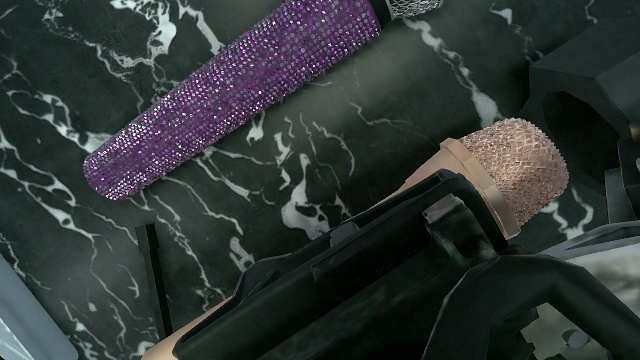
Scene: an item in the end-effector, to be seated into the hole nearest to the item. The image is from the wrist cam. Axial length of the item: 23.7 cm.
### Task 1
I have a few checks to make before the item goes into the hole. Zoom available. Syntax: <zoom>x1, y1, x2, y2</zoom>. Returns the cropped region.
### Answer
<zoom>380, 0, 640, 260</zoom>
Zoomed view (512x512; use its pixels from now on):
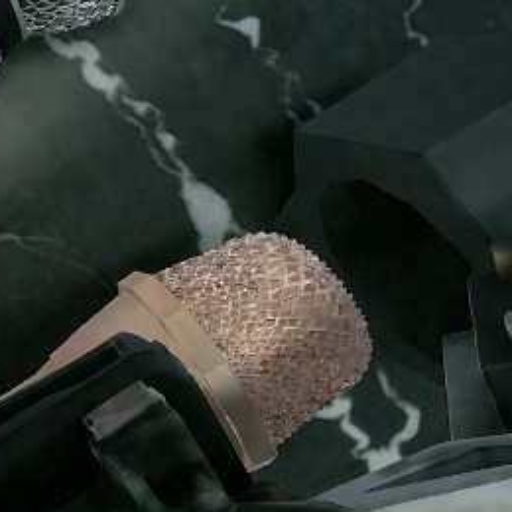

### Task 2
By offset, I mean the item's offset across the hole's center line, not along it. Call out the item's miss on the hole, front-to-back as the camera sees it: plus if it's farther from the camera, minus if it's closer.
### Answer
-9.4 mm

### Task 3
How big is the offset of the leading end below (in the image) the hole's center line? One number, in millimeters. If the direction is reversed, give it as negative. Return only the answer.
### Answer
-5.4

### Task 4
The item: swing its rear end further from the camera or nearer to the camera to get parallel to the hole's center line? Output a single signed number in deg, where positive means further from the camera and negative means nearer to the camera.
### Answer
0

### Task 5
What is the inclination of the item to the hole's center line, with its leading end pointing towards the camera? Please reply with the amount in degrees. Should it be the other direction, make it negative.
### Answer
0

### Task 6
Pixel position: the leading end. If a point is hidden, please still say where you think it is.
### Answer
[324, 291]

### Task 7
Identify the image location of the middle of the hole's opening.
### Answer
[400, 276]

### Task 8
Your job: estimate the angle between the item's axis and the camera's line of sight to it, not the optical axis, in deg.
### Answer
71 degrees

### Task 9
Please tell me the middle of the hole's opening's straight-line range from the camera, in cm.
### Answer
19.8 cm

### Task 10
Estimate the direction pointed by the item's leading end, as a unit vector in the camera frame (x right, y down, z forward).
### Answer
[0.82, -0.54, -0.19]

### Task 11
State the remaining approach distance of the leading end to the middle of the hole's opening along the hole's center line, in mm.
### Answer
17.4 mm

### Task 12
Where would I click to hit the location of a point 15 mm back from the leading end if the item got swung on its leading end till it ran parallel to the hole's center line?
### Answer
[261, 328]

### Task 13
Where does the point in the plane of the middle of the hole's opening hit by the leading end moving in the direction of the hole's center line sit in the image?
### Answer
[401, 246]

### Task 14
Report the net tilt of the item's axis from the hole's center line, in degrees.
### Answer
0 degrees
